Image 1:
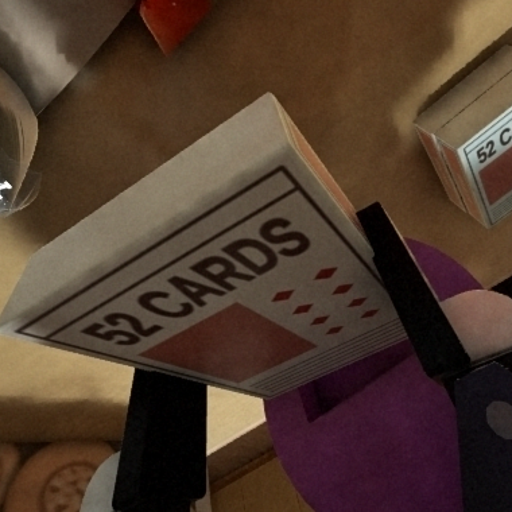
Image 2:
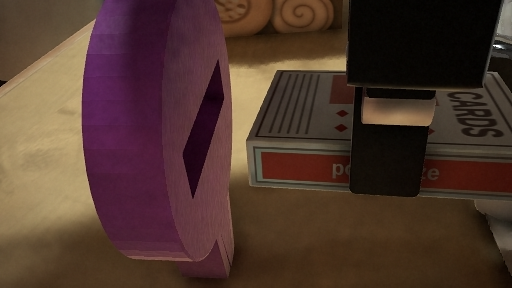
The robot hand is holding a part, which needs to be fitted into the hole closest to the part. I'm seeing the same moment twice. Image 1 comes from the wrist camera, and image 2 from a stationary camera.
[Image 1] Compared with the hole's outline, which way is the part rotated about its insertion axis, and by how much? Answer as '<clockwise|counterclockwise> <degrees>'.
clockwise 8

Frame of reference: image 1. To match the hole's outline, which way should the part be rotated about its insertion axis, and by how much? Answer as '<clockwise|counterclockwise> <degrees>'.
counterclockwise 8

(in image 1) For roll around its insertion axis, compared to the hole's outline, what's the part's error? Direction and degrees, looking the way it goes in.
Clockwise 8°

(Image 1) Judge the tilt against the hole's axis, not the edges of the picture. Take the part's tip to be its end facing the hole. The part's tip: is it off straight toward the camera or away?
Away, by 3°.

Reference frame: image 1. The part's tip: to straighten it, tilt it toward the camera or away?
Toward, by 3°.

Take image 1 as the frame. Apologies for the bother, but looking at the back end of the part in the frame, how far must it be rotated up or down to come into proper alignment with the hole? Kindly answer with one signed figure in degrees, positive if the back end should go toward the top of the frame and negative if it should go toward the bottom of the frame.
-3°
